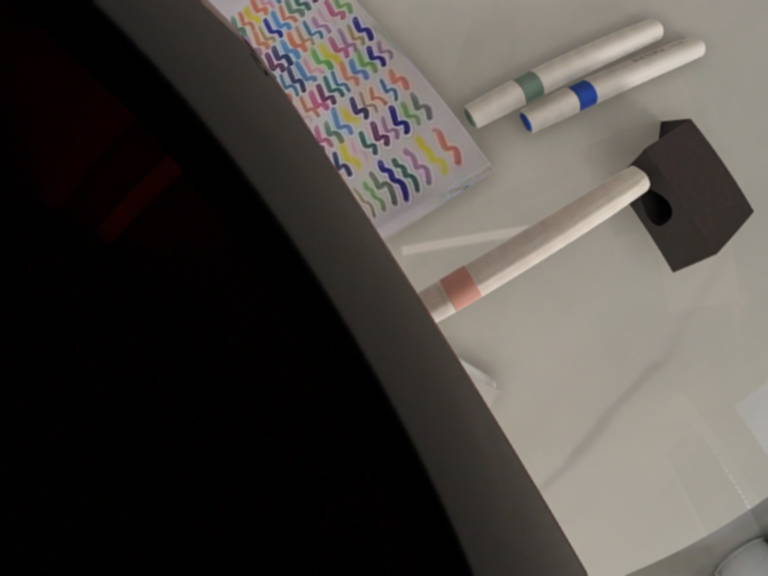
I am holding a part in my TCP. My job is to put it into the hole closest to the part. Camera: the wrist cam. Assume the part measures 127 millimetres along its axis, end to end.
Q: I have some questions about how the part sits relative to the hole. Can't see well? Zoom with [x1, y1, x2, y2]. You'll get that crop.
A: [530, 70, 740, 280]
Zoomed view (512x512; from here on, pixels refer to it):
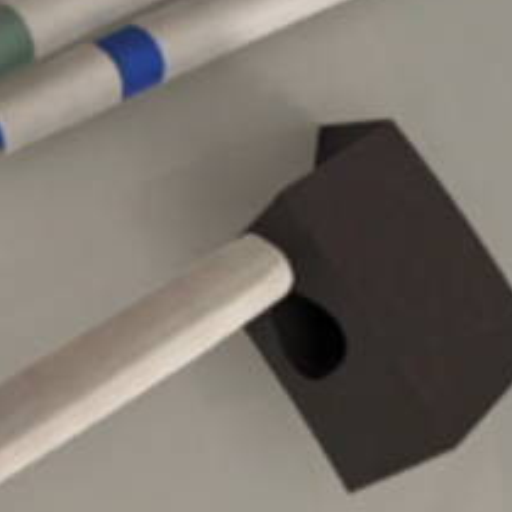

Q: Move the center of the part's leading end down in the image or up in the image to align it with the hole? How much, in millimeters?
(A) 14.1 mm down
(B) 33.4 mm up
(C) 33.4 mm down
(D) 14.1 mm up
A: A

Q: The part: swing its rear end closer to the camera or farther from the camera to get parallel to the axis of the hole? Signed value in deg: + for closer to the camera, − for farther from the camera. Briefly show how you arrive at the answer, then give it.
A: If it were straight, the part would be seen about 47° from end-on
It's seen about 58° from end-on
Its rear end leans 58 - 47 = 11° farther from the camera, so its leading end points closer to the camera
Answer: 11

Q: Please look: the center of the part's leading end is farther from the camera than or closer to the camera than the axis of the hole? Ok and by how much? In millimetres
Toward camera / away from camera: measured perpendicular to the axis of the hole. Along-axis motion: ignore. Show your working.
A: Leading end at [270, 264], hole at [307, 335]
Gap along the axis ≈ 10.9 mm
Pushed straight in, it lands at [304, 240]
Its miss has a component of 51.3 px closer to the camera
Scale that way ≈ 3.53 px/mm
Offset = 51.3 / 3.53 = 14.5 mm
Answer: Closer, 14.5 mm

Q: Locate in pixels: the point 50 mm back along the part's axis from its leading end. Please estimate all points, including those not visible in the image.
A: [47, 404]

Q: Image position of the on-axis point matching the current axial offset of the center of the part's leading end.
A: [274, 361]

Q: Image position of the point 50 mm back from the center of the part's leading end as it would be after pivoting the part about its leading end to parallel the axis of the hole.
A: [71, 400]
